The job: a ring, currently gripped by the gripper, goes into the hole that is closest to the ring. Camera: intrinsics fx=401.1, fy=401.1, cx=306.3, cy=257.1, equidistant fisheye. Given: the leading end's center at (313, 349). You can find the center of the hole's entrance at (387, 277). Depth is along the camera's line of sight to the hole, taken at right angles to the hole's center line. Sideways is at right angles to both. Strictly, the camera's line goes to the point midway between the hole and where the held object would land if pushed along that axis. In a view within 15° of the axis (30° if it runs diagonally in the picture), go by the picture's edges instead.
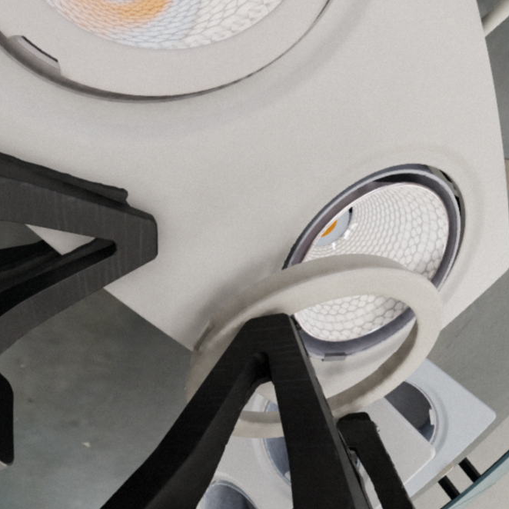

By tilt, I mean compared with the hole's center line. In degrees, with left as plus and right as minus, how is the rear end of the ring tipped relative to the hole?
+9°
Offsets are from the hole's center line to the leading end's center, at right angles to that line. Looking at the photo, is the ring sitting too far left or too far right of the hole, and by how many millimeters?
Too far left, 35.3 mm
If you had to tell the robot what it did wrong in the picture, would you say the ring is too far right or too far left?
I'd say it's too far left.
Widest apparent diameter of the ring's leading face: 246 px
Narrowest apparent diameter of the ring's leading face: 137 px
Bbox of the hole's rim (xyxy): [256, 146, 483, 375]
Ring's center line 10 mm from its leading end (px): (324, 373)
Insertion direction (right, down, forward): [-0.45, -0.54, 0.71]
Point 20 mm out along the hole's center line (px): (420, 311)
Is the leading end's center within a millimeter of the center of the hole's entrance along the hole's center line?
No
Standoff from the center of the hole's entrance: 12.7 mm
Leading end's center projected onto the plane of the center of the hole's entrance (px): (296, 323)
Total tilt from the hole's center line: 9°
